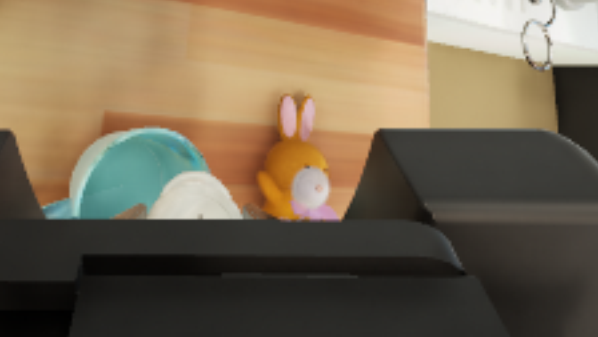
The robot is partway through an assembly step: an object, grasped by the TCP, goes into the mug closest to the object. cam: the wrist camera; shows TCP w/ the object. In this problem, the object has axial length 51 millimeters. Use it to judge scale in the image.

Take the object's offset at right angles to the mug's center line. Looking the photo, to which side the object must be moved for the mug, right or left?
Left

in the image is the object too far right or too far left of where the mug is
too far right

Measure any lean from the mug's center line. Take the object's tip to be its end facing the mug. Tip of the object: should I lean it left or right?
Left.

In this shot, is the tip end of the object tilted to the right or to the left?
It's tilted to the right.
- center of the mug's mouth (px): (149, 206)
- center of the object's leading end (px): (194, 213)
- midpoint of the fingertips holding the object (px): (190, 216)
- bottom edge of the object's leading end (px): (194, 258)
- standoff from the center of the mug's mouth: 14.8 mm
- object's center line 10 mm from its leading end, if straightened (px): (206, 220)
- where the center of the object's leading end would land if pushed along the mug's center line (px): (179, 203)
